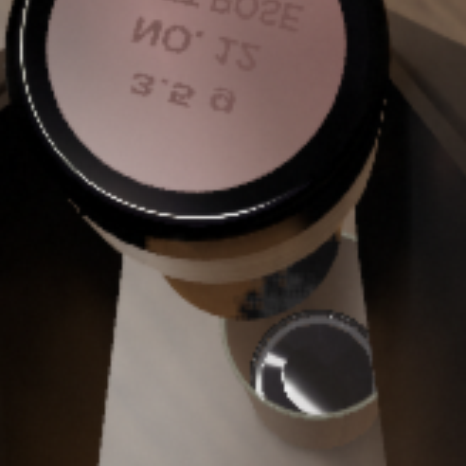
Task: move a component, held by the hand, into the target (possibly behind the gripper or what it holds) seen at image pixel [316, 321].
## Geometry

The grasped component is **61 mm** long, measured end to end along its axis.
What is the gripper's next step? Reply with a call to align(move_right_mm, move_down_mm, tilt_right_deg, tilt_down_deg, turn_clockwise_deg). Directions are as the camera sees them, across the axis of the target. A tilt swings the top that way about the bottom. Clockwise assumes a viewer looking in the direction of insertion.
align(5.7, 4.2, 0, -3, 0)

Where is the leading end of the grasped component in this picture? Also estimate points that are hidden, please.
[245, 224]

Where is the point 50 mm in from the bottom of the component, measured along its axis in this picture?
[209, 92]

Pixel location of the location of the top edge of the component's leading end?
[246, 130]

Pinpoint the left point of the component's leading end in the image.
[149, 224]

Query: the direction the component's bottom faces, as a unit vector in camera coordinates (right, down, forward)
[0.01, 0.21, 0.98]

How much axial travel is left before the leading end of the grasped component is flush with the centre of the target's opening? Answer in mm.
Hard to tell from nearly end-on: roughly 16 to 33 mm. A side view would help.

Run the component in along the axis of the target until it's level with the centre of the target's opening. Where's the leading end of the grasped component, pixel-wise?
[258, 279]

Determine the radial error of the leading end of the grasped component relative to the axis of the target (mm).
7.1 mm
